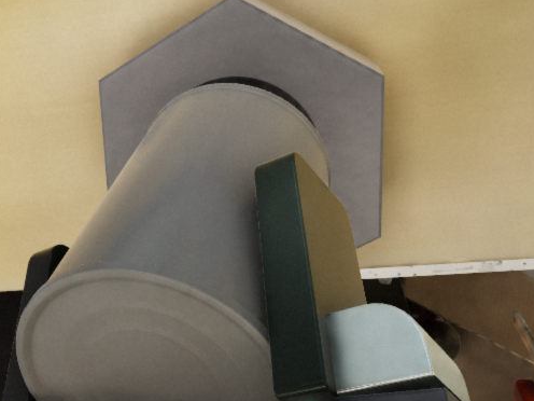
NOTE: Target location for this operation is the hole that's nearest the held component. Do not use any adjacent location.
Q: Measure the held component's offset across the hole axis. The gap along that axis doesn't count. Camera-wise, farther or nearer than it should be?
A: Nearer
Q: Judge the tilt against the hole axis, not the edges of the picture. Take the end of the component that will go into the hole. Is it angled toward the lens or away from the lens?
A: Toward the lens
